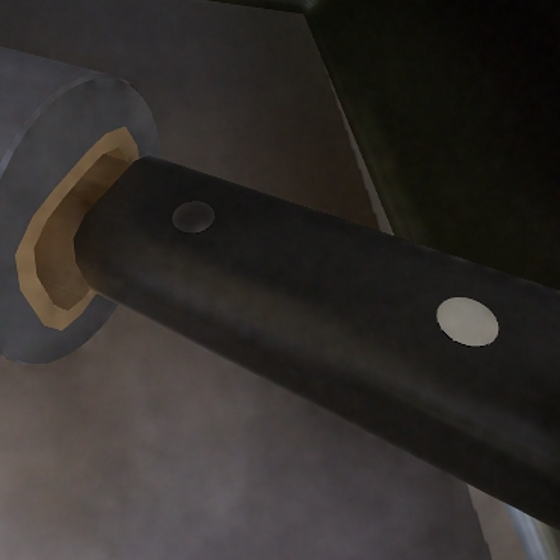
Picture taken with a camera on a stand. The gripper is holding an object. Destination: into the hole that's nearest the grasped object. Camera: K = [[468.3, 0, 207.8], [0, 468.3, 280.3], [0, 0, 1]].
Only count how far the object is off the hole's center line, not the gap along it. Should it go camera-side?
Yes.

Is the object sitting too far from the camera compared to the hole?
Yes

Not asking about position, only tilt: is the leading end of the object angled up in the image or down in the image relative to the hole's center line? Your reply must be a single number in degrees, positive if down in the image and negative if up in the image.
-2

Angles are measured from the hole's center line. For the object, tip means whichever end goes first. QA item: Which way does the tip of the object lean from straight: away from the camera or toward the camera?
The tip leans 9° away from the camera.

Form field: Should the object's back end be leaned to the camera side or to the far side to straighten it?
The back end should be leaned 9° to the far side.

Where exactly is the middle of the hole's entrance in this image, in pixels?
[92, 230]

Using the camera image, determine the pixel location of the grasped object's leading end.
[123, 225]

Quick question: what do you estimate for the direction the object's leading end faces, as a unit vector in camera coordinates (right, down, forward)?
[-0.84, -0.36, 0.40]

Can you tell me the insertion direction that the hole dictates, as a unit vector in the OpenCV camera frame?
[-0.91, -0.33, 0.26]

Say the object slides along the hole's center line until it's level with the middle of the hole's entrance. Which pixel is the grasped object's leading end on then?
[106, 219]
